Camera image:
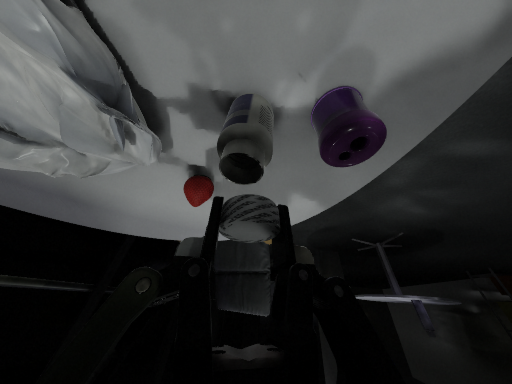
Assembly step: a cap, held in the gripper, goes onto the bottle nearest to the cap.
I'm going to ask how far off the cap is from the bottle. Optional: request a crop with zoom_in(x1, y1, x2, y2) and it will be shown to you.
zoom_in(180, 120, 300, 240)
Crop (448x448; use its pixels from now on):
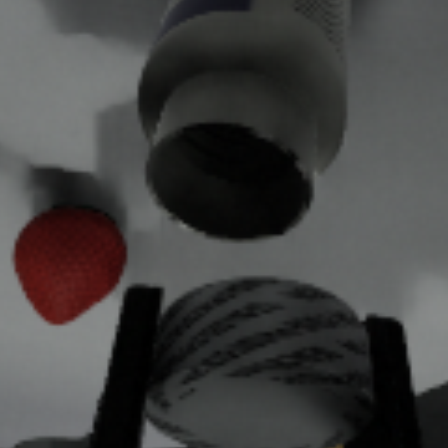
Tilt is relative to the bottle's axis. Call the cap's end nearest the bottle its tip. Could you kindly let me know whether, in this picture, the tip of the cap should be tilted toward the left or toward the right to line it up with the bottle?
The tip should be tilted toward the right.
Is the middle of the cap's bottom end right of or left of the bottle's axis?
right
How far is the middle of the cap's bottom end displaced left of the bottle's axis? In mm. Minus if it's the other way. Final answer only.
-11
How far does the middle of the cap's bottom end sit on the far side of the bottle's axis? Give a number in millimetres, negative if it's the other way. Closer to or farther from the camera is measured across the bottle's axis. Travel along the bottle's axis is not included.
+11
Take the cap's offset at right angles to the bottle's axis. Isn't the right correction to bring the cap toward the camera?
Yes
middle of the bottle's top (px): [228, 189]
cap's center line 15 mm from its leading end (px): [259, 412]
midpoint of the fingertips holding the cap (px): [261, 320]
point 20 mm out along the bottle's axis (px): [213, 270]
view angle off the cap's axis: 58 deg
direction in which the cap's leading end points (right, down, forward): [0.01, -0.78, 0.62]
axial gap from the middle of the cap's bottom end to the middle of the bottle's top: 26 mm
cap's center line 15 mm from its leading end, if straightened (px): [253, 413]
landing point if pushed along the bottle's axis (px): [274, 232]
